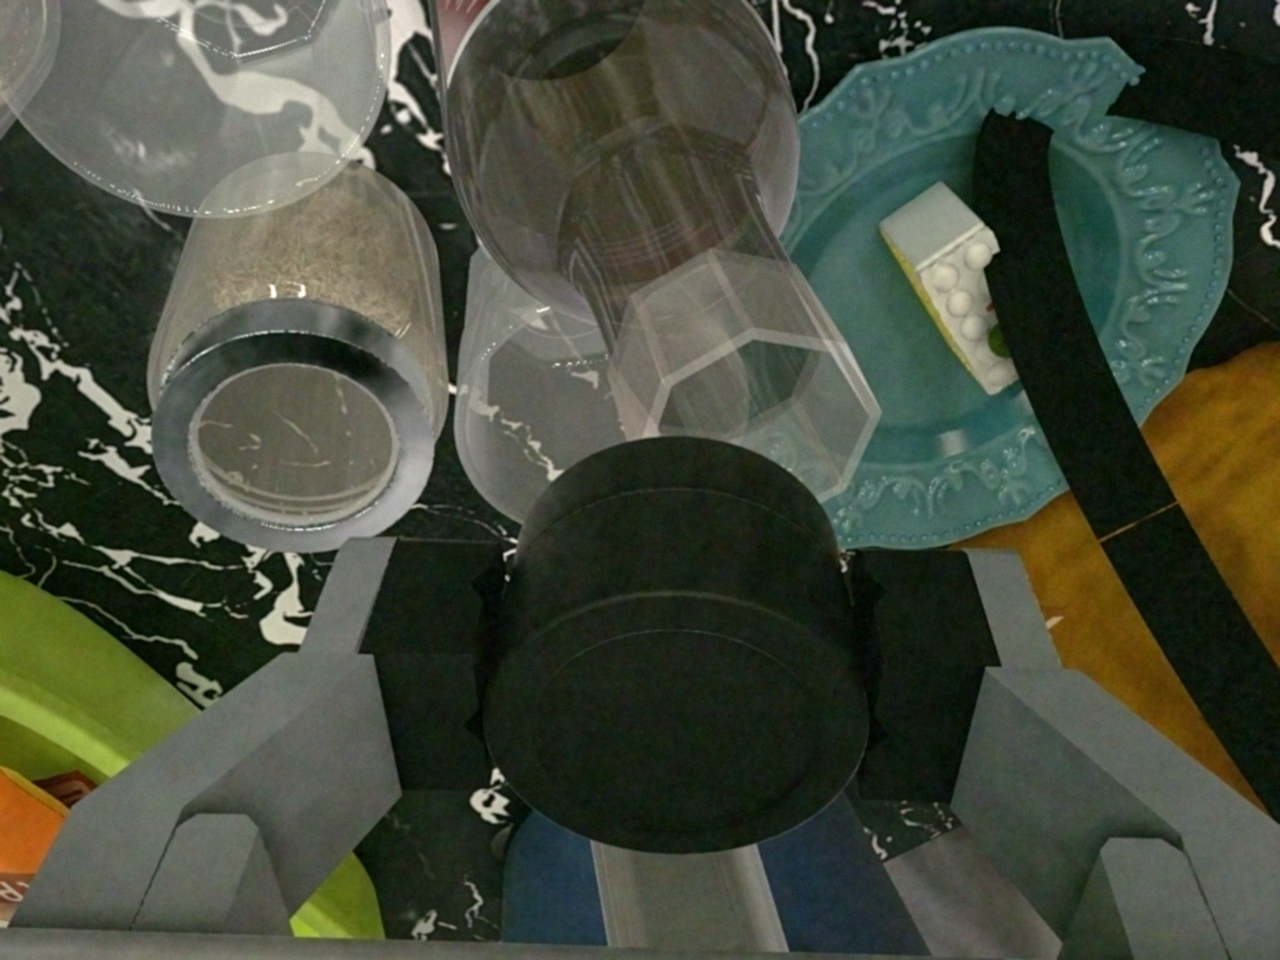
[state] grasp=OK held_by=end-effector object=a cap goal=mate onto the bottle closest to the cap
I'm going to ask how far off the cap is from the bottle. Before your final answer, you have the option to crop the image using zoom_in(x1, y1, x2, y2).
zoom_in(260, 200, 1020, 960)
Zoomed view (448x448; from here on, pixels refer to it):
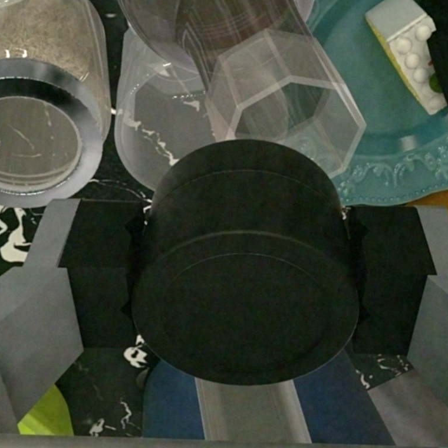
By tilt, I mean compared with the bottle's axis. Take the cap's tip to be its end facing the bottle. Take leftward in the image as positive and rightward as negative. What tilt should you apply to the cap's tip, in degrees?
10.9°
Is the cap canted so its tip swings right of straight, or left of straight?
Right
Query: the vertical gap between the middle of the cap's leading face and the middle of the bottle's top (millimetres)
16.7
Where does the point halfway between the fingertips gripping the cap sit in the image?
(245, 227)
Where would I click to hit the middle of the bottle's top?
(294, 140)
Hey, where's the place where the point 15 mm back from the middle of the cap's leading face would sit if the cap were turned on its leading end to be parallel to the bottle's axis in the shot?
(265, 279)
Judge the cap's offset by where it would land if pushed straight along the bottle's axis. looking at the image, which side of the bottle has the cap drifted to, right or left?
left
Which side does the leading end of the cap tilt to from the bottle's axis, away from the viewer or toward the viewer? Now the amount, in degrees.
6.1° away
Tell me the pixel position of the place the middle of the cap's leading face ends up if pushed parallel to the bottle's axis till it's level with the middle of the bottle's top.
(228, 160)
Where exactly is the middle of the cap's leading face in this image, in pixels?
(245, 216)
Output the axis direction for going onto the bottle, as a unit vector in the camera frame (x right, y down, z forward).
[-0.18, -0.60, 0.78]
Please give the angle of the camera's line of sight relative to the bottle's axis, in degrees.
38.6
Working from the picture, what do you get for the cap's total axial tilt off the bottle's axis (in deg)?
12.5
